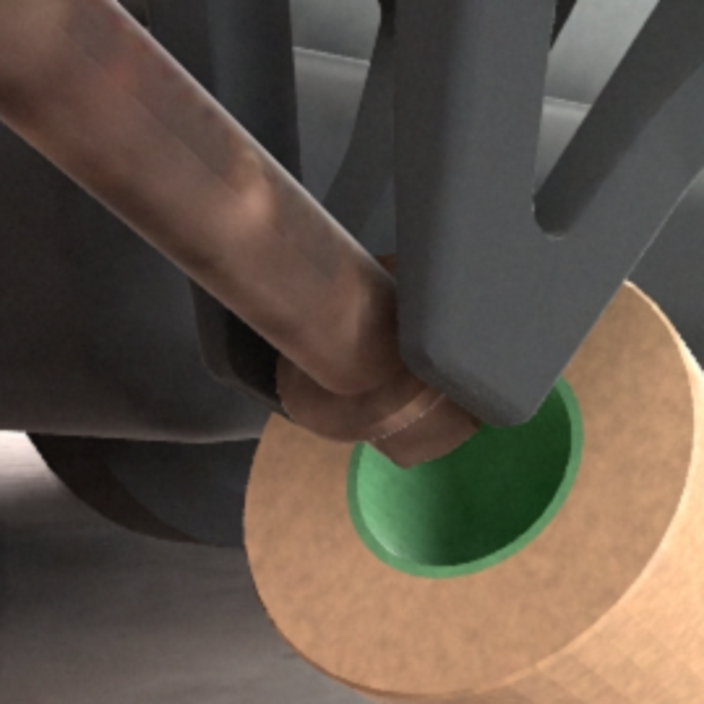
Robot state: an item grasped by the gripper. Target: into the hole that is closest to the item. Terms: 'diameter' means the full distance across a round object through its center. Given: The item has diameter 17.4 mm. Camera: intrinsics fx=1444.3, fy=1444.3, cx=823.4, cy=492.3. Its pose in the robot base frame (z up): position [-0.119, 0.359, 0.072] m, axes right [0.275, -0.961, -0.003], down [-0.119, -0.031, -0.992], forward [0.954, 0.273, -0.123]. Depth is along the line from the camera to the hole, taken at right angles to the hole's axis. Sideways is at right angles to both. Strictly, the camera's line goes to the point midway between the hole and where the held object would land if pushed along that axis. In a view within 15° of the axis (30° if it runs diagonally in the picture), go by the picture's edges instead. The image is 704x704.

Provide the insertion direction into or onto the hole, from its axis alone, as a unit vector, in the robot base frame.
[0.86, 0.00, -0.51]
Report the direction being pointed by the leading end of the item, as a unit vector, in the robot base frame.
[0.84, -0.07, -0.53]
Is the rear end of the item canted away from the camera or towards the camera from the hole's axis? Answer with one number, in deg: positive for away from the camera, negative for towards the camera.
4
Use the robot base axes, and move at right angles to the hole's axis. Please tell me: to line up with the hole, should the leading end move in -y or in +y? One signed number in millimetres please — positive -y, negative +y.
-4.3
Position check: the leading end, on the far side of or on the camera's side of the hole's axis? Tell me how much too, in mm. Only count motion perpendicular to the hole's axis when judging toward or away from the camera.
camera's side, 3.9 mm
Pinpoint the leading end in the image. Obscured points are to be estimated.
(431, 399)
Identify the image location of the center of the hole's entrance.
(463, 457)
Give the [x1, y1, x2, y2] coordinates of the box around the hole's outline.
[357, 355, 571, 566]
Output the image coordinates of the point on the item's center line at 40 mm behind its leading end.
(102, 100)
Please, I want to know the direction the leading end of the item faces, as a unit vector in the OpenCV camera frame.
[0.30, 0.43, 0.85]
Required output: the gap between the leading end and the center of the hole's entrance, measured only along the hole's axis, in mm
14.1 mm
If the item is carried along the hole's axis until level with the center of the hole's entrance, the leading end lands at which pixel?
(500, 466)
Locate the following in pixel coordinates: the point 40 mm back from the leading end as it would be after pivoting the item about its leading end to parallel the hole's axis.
(131, 111)
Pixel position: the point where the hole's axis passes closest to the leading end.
(390, 391)
